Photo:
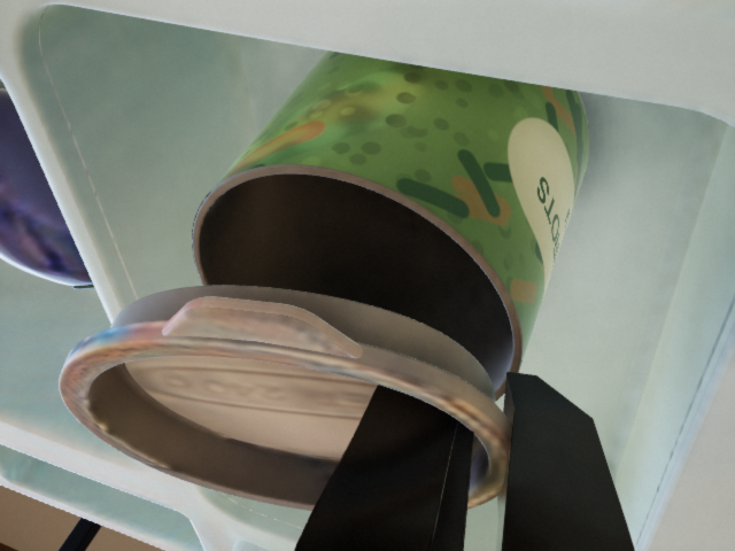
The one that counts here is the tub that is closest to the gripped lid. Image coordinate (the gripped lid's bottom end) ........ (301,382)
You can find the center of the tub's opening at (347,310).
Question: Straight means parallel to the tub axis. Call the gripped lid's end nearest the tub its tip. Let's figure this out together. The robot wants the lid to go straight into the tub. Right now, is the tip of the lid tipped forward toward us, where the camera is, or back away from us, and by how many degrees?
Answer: Forward toward us, 5 degrees.

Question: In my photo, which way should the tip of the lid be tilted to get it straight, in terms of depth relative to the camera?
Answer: Away from the camera

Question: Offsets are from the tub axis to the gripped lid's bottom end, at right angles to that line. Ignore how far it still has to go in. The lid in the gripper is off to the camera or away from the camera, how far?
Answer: To the camera, 9.1 mm.

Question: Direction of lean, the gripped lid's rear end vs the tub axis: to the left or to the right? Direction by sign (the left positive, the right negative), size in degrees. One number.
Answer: -16

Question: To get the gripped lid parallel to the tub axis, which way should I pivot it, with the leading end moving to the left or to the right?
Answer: right

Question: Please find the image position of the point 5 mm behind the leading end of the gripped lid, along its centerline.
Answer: (294,414)

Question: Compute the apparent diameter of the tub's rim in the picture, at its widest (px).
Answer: 340

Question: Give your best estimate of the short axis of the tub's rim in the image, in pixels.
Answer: 202

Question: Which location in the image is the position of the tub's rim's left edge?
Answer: (200,228)

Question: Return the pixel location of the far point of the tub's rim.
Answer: (306,384)

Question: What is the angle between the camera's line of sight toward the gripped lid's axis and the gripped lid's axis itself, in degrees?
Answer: 66

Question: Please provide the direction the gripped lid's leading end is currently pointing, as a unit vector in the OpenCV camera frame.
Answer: [0.15, -0.83, 0.54]

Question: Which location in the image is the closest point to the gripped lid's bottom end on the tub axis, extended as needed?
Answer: (292,411)

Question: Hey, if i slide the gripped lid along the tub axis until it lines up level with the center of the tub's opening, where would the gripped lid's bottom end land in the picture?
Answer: (359,279)

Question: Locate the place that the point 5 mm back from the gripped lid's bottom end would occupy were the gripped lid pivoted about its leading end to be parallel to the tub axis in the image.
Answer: (286,409)
